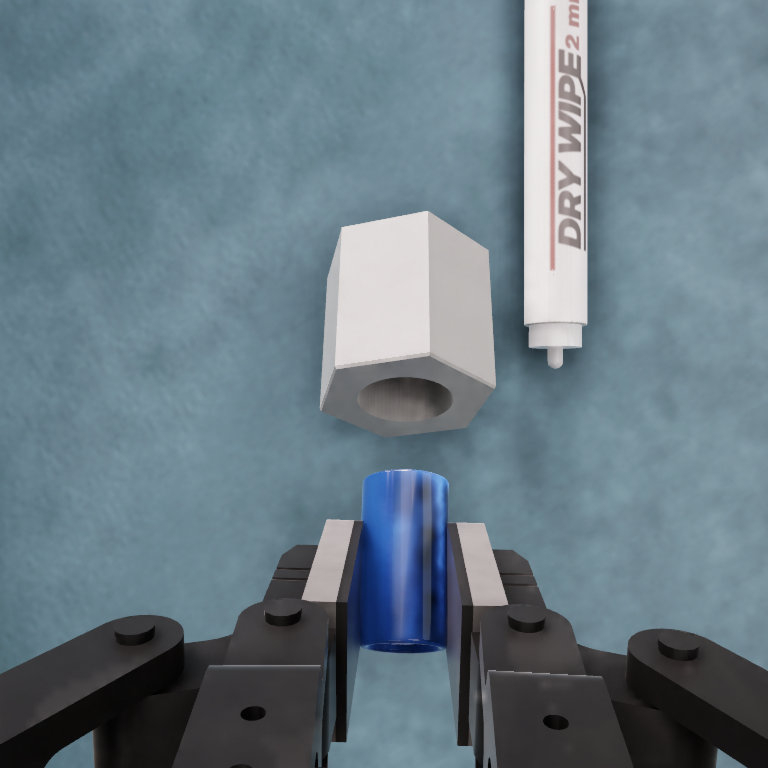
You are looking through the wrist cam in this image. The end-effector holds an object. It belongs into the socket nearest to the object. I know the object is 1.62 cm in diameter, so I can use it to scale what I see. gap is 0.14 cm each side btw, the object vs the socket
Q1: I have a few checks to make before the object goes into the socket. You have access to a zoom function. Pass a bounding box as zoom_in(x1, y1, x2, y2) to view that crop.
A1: zoom_in(190, 320, 600, 730)
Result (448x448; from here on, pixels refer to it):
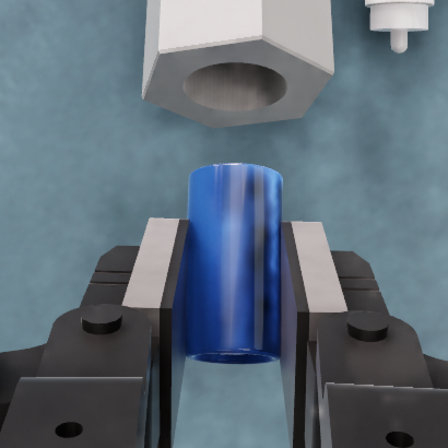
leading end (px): (235, 177)
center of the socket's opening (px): (235, 87)
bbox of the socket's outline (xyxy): [183, 62, 287, 111]
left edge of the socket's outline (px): (183, 87)
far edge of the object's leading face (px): (235, 191)
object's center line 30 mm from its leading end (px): (233, 357)
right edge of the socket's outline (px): (287, 88)
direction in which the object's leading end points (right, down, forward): [0.02, -0.91, 0.41]
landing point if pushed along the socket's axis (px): (235, 89)
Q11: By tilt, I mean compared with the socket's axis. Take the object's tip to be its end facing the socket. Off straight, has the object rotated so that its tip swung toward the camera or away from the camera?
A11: Toward the camera
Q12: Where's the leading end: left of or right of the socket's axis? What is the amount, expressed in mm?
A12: right, 0.1 mm
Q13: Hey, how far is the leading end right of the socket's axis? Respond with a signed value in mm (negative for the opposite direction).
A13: 0.1
